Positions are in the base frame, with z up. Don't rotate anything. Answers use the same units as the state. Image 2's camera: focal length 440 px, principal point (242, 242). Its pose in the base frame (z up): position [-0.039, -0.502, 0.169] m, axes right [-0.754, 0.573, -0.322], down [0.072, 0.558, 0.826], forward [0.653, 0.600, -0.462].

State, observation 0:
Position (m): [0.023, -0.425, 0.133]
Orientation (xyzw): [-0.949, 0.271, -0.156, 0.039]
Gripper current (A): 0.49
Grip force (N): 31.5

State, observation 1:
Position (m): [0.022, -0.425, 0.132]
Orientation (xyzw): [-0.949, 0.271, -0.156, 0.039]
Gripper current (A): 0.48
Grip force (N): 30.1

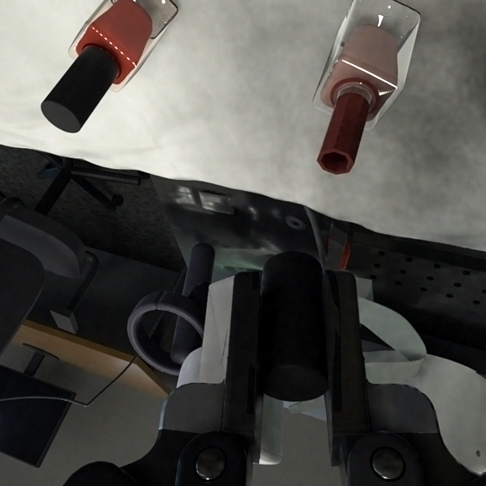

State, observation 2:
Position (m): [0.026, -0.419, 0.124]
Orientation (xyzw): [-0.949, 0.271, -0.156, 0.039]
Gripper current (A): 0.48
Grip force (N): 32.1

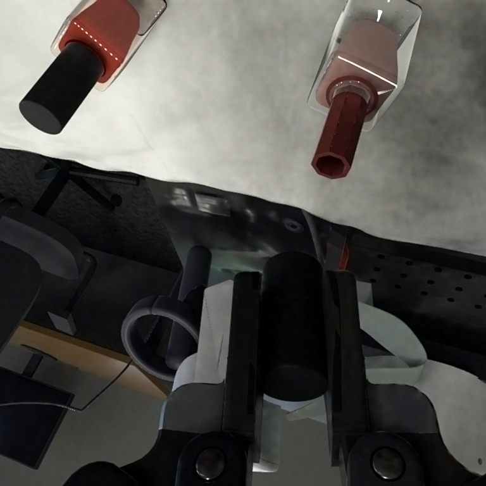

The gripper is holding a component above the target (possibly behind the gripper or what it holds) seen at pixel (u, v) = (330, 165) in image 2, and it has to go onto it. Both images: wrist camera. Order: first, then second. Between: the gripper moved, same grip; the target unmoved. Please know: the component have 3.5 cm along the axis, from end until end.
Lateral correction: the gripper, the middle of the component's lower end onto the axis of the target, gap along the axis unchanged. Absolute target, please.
[0.023, -0.420, 0.124]

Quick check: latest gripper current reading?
0.48 A

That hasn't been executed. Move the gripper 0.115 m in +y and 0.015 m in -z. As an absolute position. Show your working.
Now at [0.026, -0.419, 0.124]
Move by [0.000, 0.115, -0.015]
x: 0.026 + 0.000 = 0.026
y: -0.419 + 0.115 = -0.304
z: 0.124 - 0.015 = 0.109
Answer: [0.026, -0.304, 0.109]
